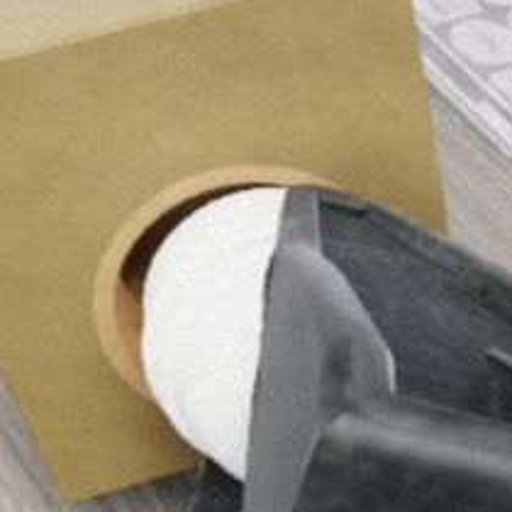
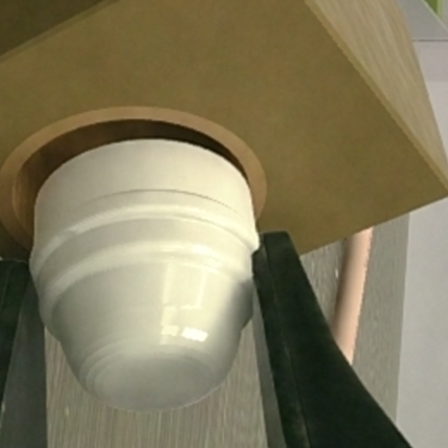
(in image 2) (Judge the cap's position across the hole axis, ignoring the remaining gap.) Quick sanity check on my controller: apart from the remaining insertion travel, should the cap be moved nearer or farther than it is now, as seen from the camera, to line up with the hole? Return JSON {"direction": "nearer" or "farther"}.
{"direction": "nearer"}
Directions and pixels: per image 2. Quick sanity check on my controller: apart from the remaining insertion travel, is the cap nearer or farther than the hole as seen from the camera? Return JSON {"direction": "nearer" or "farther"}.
{"direction": "farther"}
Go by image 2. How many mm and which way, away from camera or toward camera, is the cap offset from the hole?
1.9 mm away from the camera.
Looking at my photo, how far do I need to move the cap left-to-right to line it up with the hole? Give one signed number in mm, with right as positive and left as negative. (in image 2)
-1.8 mm
